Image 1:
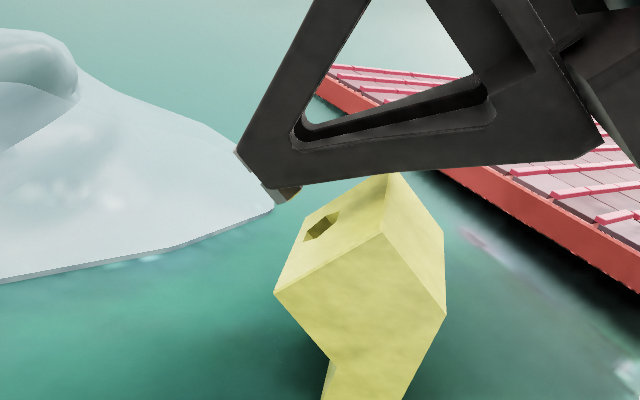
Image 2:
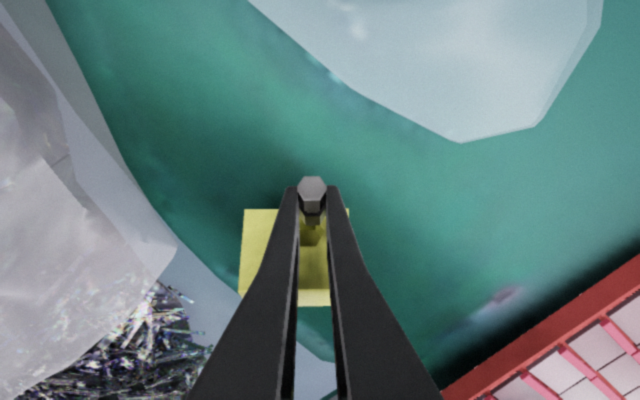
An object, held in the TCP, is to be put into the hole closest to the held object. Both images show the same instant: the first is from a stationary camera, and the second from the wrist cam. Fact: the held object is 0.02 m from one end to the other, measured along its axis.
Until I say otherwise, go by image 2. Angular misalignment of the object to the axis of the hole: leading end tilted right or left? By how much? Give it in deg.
right, 1°

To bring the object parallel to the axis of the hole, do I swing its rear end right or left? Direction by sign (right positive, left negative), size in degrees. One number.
1
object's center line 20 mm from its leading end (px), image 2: [311, 187]

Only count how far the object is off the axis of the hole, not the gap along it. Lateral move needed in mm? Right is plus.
-2.2 mm

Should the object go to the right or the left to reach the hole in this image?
The left
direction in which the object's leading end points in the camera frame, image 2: [0.00, 0.46, 0.89]

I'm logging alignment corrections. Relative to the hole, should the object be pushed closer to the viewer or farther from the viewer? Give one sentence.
It should be pushed closer to the viewer.

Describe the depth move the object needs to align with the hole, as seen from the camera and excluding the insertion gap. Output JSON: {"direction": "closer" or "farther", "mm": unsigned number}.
{"direction": "closer", "mm": 1.7}
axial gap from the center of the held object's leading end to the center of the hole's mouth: 11.4 mm
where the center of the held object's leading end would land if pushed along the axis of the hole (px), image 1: [317, 225]
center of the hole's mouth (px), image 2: [307, 231]
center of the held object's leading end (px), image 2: [312, 215]
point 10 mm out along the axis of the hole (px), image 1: [298, 198]
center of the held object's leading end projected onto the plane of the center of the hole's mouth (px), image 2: [312, 227]
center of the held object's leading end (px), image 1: [292, 194]
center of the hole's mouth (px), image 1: [321, 226]
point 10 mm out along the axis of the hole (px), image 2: [306, 221]

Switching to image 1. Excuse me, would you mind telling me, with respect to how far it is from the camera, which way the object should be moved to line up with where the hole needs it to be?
Nearer the camera

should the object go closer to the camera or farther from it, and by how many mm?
closer to the camera, 2.7 mm
